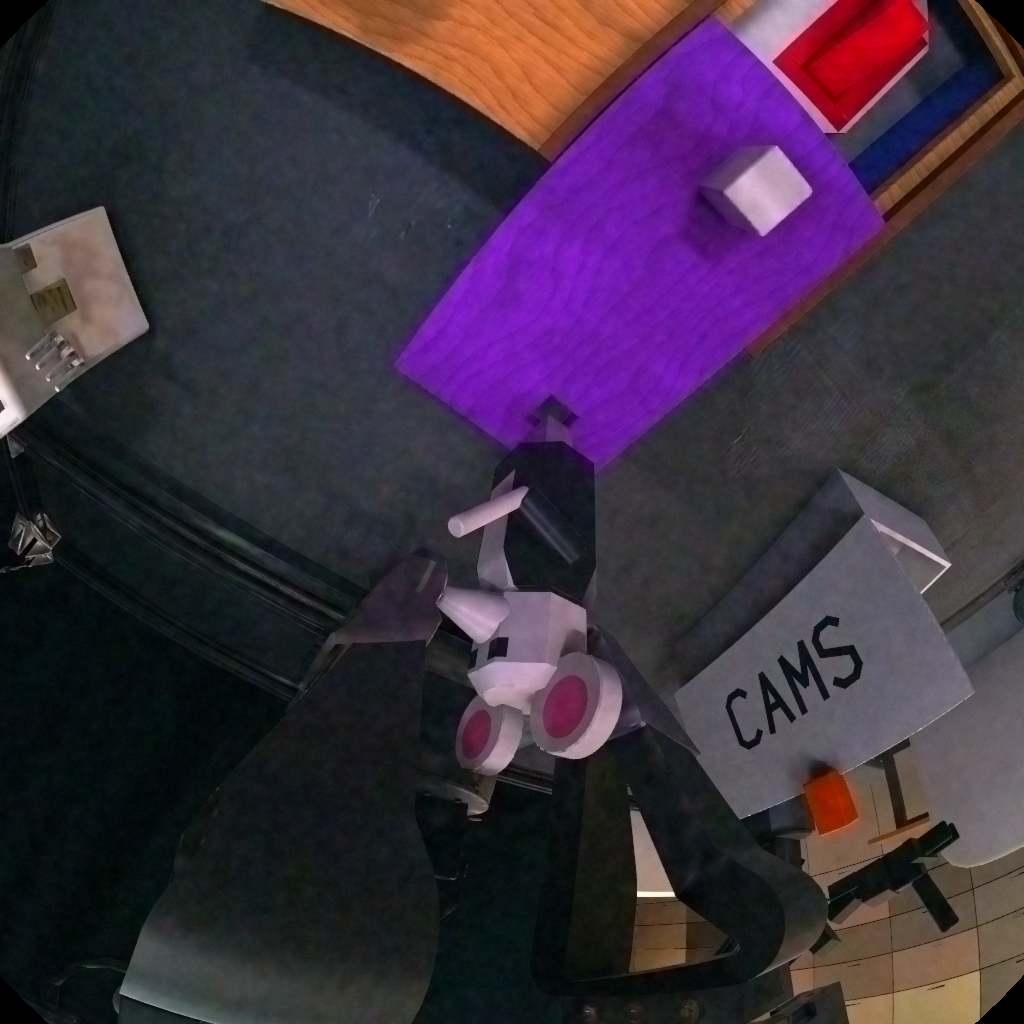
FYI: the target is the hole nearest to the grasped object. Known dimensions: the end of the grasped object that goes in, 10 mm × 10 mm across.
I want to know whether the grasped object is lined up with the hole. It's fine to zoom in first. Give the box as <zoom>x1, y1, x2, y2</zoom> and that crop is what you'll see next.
<zoom>490, 350, 650, 510</zoom>
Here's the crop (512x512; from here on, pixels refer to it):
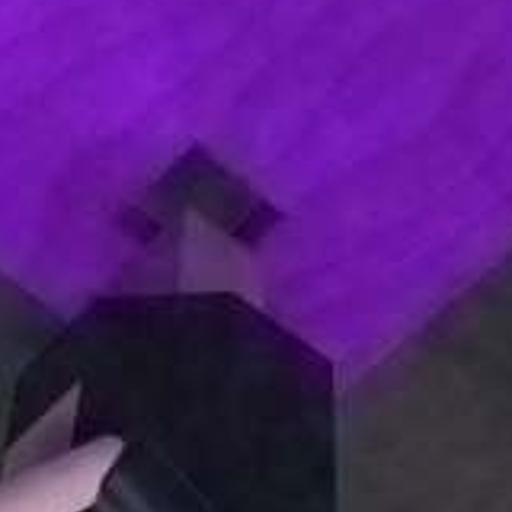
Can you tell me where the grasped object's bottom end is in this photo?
x=193, y=245
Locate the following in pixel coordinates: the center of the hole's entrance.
x=198, y=218
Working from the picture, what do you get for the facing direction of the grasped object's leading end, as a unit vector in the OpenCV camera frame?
[0.11, -0.72, 0.68]
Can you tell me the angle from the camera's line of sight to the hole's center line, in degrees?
30
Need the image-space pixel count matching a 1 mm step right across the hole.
10.4
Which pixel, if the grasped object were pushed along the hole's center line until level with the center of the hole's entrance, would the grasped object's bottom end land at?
x=194, y=237
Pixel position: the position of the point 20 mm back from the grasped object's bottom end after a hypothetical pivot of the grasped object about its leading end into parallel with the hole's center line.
x=183, y=365
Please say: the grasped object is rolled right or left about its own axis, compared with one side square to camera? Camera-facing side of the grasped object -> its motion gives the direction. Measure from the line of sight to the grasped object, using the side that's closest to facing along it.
Right
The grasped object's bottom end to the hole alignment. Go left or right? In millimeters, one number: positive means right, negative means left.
+0.2
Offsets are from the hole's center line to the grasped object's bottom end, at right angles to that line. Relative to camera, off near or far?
Far
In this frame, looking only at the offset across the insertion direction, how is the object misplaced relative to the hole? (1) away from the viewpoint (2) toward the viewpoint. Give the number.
1
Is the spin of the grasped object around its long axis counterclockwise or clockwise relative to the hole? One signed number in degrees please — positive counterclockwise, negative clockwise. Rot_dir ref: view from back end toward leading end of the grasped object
+2
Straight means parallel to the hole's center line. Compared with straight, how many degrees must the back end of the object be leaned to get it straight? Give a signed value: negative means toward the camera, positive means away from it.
-5°
